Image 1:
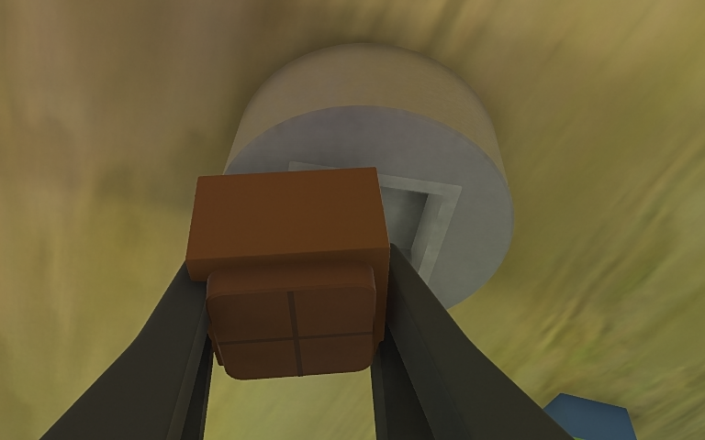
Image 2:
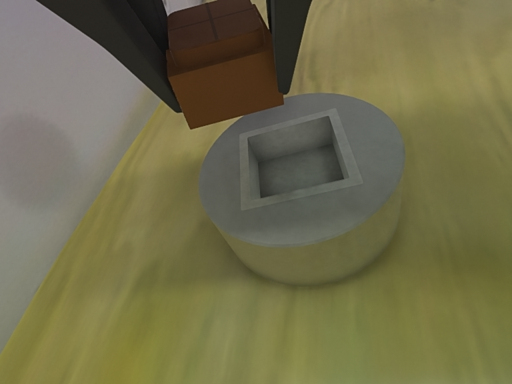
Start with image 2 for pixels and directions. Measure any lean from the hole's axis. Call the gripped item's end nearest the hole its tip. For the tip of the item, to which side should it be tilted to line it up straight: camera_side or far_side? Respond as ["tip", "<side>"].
["tip", "camera_side"]
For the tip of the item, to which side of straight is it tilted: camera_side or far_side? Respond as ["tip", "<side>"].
["tip", "far_side"]
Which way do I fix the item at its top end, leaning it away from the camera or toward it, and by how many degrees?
Away from the camera, 4°
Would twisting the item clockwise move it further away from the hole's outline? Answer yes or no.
No
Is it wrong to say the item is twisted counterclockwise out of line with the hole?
No
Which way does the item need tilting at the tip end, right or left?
Right
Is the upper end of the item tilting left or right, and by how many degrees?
Right, 7 degrees
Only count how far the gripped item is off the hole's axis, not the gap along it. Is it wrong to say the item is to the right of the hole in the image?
Yes
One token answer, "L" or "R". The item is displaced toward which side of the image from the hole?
L
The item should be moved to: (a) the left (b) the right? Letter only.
b
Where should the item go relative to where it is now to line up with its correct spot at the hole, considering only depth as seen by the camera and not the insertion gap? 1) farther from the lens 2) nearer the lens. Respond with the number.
2
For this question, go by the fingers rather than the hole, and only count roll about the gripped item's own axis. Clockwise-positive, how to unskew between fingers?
+9°
